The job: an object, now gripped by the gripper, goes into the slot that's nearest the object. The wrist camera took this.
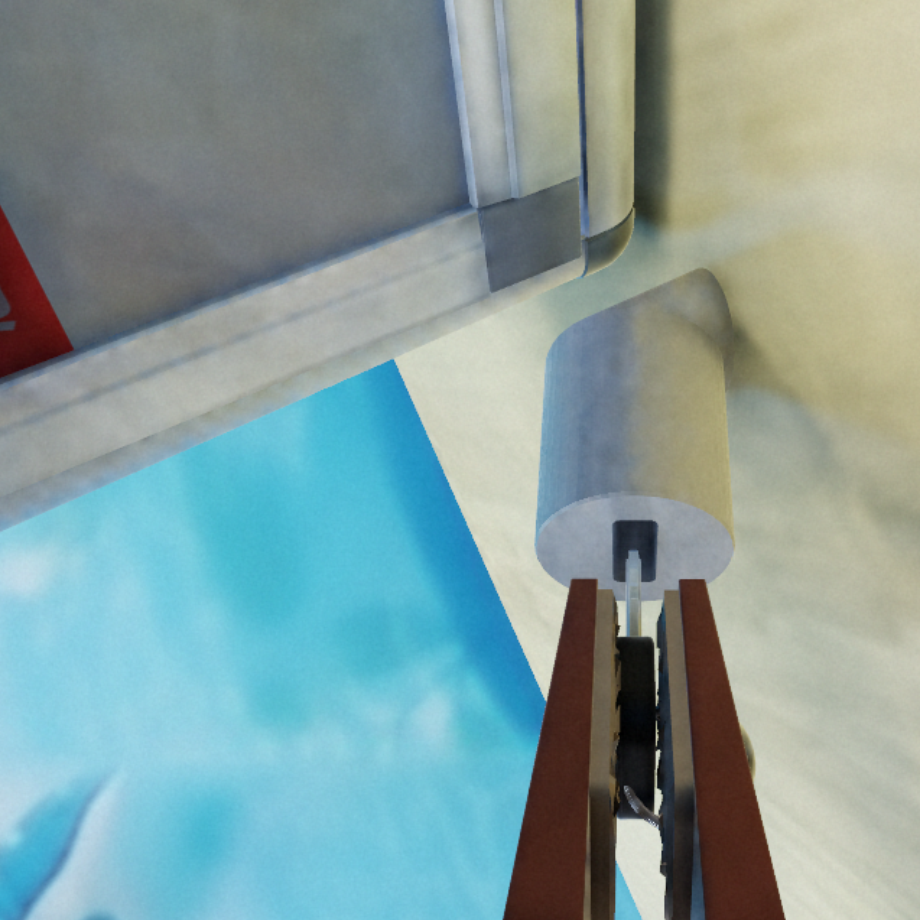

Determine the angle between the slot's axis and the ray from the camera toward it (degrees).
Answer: 58°
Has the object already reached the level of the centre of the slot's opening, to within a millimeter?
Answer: Yes
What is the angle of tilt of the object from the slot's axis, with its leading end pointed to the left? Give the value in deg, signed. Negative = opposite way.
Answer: 0
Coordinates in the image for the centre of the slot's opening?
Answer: (634,552)
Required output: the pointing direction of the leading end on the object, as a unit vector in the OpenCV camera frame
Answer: [-0.01, -0.55, 0.83]
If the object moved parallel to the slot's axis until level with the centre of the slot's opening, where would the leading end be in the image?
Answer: (633,550)
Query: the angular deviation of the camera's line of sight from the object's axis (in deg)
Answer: 39°
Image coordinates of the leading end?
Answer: (633,551)
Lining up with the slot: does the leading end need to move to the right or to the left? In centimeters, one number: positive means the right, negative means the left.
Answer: 0.02
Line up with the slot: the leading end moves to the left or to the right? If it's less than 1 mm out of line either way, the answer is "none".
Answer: none
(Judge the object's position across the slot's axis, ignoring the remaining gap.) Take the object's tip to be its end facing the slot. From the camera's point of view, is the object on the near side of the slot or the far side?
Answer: The near side.
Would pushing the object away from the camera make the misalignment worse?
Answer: No
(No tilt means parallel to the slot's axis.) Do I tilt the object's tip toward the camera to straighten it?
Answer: Yes.
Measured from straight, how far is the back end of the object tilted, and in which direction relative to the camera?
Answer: 19°, toward the camera
